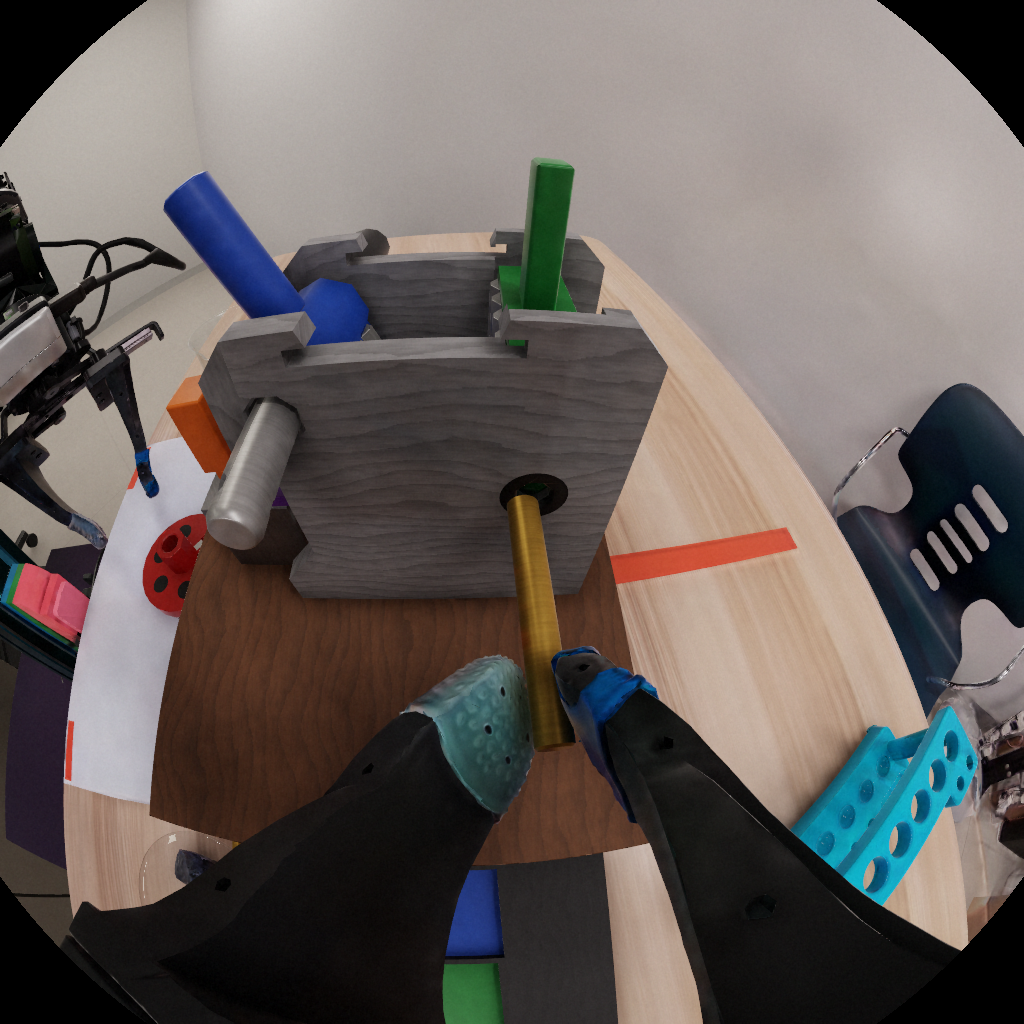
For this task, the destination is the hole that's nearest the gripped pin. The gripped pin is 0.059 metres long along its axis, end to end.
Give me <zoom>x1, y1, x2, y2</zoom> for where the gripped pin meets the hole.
<zoom>400, 420, 610, 630</zoom>
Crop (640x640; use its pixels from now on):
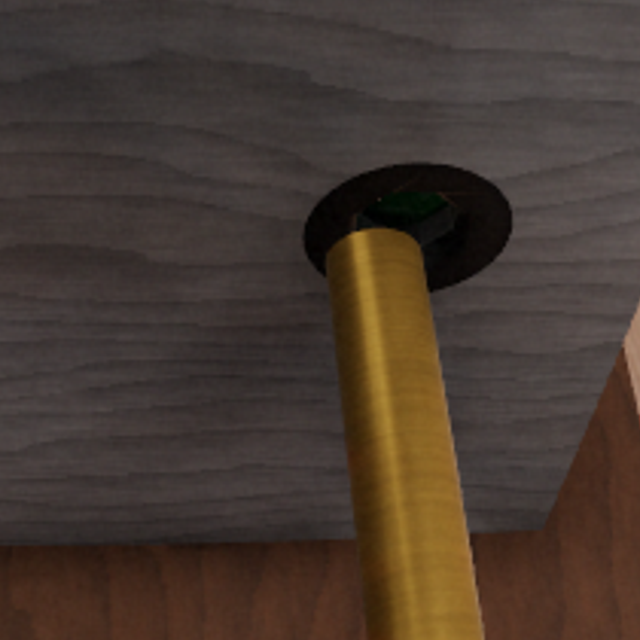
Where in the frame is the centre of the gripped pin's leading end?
[372, 254]
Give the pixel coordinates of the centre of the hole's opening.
[409, 231]
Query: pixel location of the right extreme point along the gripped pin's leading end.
[420, 248]
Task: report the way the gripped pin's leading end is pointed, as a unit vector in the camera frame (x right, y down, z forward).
[-0.09, -0.79, 0.61]
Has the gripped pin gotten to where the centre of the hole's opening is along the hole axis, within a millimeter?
no
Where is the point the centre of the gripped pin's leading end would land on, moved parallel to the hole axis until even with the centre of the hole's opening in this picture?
[370, 222]
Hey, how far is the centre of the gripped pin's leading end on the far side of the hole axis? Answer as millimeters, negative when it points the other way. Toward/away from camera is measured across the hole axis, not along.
-1.8
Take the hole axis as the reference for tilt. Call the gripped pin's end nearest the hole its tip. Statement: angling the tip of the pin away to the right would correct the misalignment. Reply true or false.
true
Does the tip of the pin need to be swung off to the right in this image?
Yes.
